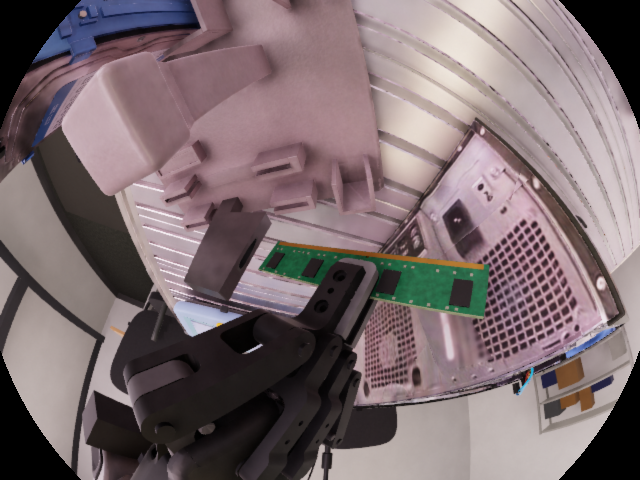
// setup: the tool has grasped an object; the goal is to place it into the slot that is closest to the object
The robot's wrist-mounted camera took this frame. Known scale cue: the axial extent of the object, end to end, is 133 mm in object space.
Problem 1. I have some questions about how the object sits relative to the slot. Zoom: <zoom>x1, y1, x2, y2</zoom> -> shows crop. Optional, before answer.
<zoom>190, 170, 360, 340</zoom>
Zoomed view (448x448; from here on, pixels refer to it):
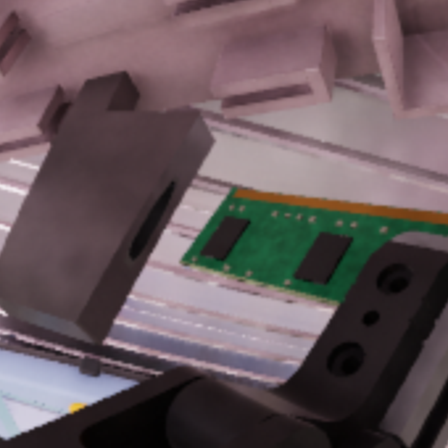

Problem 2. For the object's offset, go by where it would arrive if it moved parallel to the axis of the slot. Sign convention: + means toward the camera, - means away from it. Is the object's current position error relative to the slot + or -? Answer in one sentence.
The error is +.

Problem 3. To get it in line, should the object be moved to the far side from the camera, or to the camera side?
To the far side from the camera, 2 mm.

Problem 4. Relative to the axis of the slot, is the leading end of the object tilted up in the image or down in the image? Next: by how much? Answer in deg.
Up, 2.5°

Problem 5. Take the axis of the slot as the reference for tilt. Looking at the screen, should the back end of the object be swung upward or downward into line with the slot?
upward

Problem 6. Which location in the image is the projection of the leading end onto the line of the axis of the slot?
(212, 226)

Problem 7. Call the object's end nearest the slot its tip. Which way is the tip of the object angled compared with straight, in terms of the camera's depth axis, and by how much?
Away from the camera, 14.8°

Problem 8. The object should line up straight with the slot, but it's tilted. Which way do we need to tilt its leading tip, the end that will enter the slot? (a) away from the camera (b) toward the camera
b

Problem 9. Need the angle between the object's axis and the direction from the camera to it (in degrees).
40.2°

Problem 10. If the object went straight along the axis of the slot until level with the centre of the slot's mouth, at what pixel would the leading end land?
(148, 217)

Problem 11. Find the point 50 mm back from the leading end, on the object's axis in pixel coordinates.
(359, 253)

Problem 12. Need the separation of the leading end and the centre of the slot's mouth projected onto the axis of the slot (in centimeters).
2.1 cm

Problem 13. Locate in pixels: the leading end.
(207, 225)
